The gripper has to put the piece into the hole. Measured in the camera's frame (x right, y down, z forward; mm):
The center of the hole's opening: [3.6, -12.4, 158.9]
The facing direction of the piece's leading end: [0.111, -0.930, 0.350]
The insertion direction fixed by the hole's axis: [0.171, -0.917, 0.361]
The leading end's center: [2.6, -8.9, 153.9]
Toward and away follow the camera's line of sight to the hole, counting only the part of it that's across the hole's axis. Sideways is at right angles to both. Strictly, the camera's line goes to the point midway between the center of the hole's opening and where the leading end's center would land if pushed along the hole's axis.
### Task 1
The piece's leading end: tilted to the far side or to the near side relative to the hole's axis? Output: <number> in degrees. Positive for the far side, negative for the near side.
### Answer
-1
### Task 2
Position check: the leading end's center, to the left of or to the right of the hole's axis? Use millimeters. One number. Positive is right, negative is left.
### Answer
-0.4
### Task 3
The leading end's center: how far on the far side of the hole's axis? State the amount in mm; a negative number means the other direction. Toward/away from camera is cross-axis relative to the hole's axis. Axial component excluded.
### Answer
-3.3
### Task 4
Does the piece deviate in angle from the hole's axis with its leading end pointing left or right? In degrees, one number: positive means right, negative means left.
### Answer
-4
